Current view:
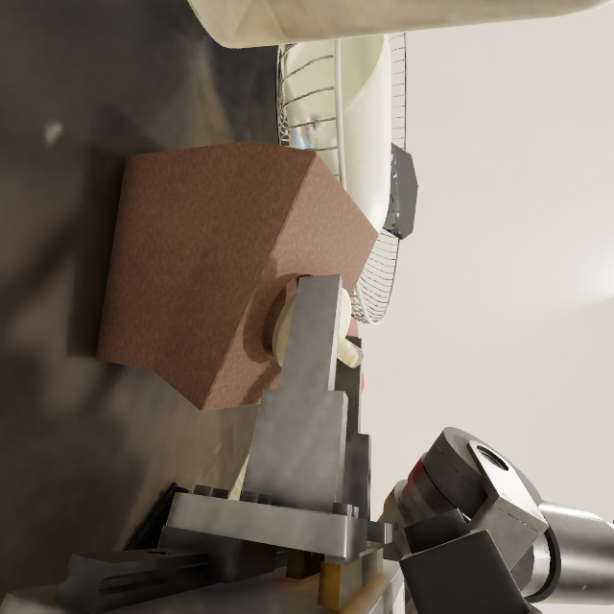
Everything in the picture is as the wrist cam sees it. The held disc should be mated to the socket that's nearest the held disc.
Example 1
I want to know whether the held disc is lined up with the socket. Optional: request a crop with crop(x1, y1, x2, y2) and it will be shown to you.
crop(170, 180, 380, 390)
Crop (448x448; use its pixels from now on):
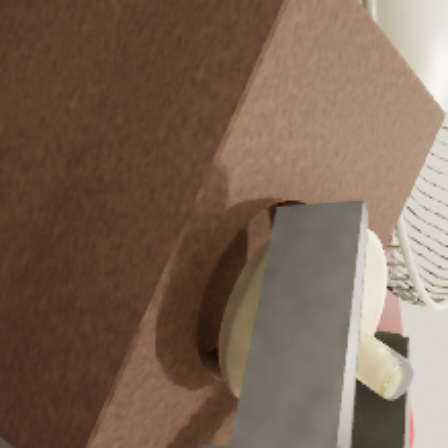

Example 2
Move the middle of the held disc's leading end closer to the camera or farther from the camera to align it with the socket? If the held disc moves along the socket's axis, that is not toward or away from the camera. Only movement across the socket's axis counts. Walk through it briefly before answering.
Leading end at (285, 306), socket at (266, 293)
Gap along the axis ≈ 8.9 mm
Pushed straight in, it lands at (252, 289)
Its miss has a component of 14.3 px closer to the camera
Scale that way ≈ 2.48 px/mm
Offset = 14.3 / 2.48 = 5.8 mm
Final answer: Farther

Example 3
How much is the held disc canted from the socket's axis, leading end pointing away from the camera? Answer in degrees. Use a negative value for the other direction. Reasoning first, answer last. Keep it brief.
If it were straight, the held disc would be seen about 61° from end-on
It's seen about 60° from end-on
Its back end leans 61 - 60 = 1° closer to the camera, so its leading end points farther from the camera
Final answer: 1

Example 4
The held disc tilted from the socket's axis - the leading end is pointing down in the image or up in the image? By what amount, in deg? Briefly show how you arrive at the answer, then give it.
Leading end at (285, 306)
20 mm back along its center line: (367, 346)
If it were straight, that would be at (367, 348)
The difference has a component of 1.8 px up in the image
At about 5.32 px/mm, that's 1.8 / 5.32 = 0.3 mm
Its back end leans asin(0.3 / 20) = 1° that way, so its leading end points down in the image
Final answer: Down, 1°
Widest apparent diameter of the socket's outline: 197 px
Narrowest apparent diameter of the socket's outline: 102 px
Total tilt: 1°
